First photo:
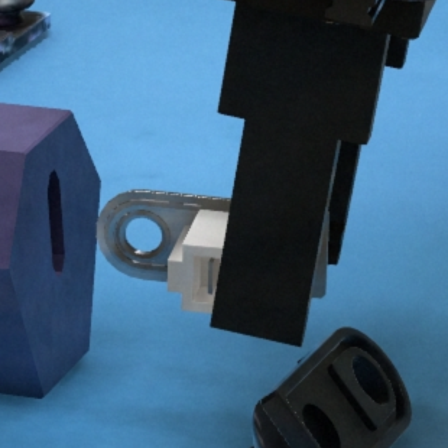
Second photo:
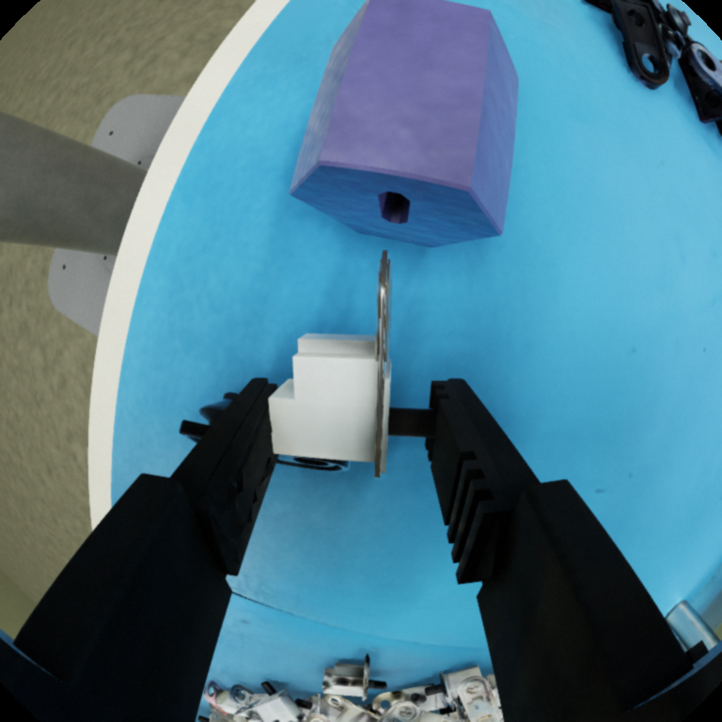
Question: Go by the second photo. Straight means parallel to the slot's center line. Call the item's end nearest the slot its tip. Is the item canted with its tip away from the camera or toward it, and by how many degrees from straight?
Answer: Tip toward the camera, 4°
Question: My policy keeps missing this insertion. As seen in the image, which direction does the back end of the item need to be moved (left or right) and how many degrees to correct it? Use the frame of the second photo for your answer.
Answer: Left, 11 degrees
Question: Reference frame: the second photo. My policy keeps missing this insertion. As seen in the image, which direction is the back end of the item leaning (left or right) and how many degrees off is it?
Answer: Right, 11 degrees
